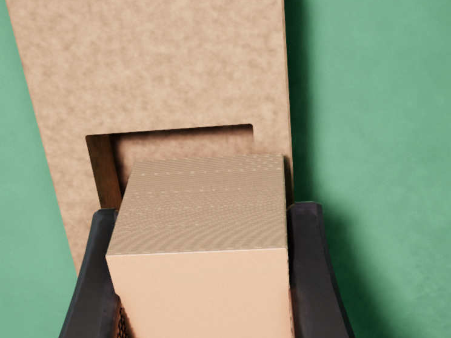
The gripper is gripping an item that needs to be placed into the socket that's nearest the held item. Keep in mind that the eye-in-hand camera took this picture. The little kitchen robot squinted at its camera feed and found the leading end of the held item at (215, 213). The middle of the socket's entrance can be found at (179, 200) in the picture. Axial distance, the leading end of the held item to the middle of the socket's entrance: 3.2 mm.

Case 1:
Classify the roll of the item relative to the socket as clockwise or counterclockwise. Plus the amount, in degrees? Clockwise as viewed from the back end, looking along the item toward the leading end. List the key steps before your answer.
Across its leading end, its midline runs from (145, 216) to (286, 210)
Matched to the socket, that would run from (145, 217) to (286, 209)
So it's rolled about 0°
Final answer: 0°
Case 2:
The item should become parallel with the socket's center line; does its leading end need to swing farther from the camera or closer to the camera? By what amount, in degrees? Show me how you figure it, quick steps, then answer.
Leading end at (215, 213)
20 mm back along its center line: (208, 277)
If it were straight, that would be at (209, 268)
The difference has a component of 9.8 px farther from the camera
At about 4.25 px/mm, that's 9.8 / 4.25 = 2.3 mm
Its back end leans asin(2.3 / 20) = 7° that way, so its leading end points closer to the camera
Final answer: farther, 7°
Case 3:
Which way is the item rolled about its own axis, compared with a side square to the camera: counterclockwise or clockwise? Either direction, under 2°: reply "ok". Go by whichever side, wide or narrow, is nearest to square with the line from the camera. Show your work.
Across its leading end, its midline runs from (145, 216) to (286, 210)
Square to the camera, that would run from (144, 206) to (285, 220)
So it's rolled about 11° counterclockwise
Final answer: counterclockwise
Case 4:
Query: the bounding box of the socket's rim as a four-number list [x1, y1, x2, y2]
[84, 123, 264, 267]
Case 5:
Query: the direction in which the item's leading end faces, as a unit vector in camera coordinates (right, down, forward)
[0.02, -0.58, 0.81]
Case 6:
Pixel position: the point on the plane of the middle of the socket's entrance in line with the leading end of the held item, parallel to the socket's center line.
(216, 206)
